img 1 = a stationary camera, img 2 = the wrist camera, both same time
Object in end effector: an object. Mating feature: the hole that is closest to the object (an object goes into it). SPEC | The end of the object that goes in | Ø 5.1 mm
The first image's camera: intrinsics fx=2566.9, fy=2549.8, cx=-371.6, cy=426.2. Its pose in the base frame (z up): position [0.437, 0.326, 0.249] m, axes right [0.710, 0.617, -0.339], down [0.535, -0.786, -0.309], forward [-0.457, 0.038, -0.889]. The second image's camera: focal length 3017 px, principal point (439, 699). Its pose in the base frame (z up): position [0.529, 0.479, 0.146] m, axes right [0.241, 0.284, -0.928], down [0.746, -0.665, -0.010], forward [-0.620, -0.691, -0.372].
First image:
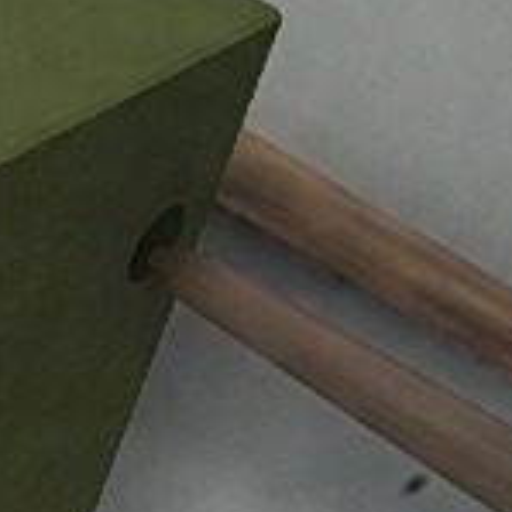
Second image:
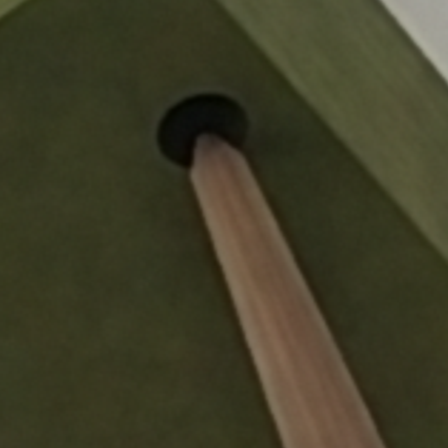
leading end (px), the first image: (153, 254)
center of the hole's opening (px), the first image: (156, 244)
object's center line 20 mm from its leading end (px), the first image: (410, 411)
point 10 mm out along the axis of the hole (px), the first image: (279, 320)
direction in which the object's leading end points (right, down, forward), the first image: [-0.74, -0.54, 0.40]
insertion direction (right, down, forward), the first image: [-0.71, -0.54, 0.46]
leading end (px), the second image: (206, 140)
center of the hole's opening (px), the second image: (202, 131)
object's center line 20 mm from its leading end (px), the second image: (290, 343)
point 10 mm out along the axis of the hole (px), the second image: (233, 231)
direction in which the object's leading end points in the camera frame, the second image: [-0.30, -0.73, 0.61]
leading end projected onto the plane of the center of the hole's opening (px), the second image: (205, 139)
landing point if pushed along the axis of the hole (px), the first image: (151, 252)

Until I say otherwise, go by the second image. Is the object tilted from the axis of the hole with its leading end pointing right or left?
left
